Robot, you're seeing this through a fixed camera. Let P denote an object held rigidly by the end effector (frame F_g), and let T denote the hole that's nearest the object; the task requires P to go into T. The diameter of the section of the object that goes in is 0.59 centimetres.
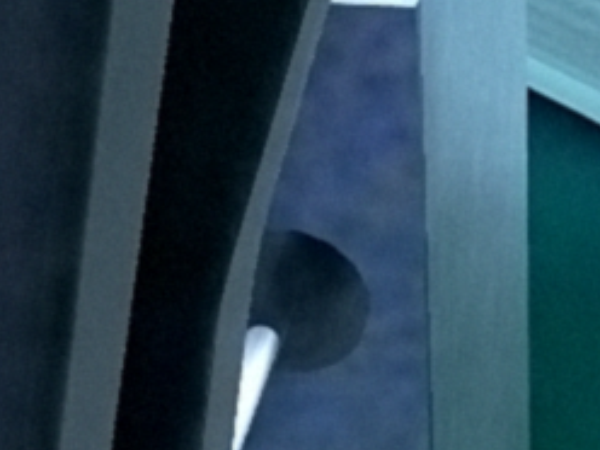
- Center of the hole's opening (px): (286, 301)
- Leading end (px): (263, 337)
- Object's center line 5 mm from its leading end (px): (247, 378)
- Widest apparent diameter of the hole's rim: 171 px
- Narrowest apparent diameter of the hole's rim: 139 px
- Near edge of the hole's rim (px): (310, 233)
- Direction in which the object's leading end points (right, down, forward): [0.12, -0.51, 0.85]
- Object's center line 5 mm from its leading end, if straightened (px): (248, 380)
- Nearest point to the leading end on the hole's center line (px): (266, 359)
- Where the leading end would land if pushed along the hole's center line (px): (283, 280)
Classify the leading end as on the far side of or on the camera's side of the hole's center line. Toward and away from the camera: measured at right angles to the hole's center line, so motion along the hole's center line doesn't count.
Camera's side
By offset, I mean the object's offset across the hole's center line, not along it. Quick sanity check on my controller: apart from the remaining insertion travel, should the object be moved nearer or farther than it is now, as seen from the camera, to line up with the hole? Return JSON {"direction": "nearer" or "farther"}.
{"direction": "farther"}
